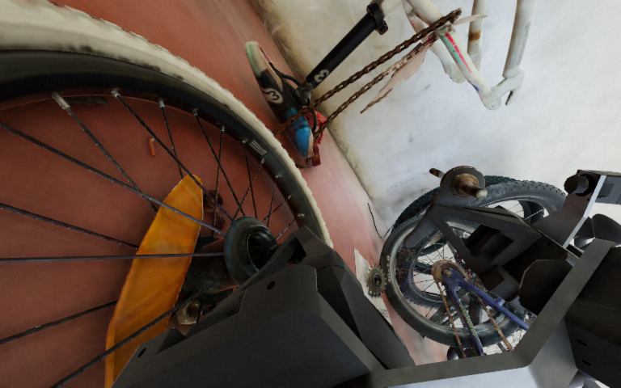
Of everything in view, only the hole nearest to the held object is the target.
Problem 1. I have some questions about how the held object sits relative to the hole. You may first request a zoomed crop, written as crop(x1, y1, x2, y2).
crop(220, 200, 350, 330)
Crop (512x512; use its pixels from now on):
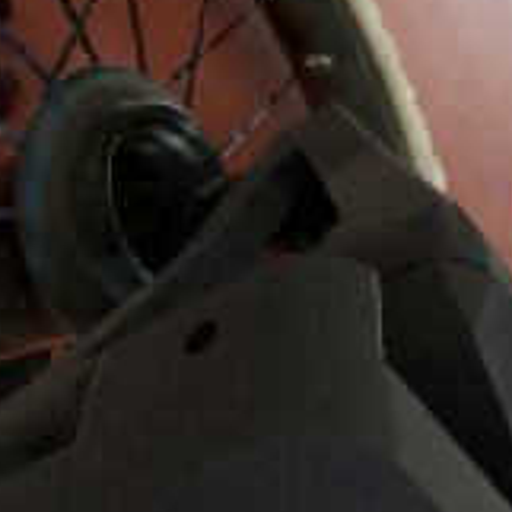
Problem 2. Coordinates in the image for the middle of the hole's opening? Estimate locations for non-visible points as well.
(176, 194)
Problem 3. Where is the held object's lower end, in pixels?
(221, 243)
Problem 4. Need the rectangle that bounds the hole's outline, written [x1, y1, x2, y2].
[112, 109, 231, 286]
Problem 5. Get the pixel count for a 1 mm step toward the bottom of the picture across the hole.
5.3
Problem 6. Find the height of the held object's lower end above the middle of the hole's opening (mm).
3.8 mm
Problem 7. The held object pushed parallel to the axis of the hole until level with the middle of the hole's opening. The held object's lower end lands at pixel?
(206, 248)
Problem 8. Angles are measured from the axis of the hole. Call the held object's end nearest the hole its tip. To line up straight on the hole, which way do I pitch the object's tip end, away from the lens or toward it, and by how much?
Toward the lens, 9.4°
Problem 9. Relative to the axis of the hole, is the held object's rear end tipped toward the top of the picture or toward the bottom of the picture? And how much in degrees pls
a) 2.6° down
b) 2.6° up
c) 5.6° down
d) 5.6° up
a
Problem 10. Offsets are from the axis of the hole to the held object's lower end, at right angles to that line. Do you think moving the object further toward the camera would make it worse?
No
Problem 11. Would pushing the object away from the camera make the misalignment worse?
Yes
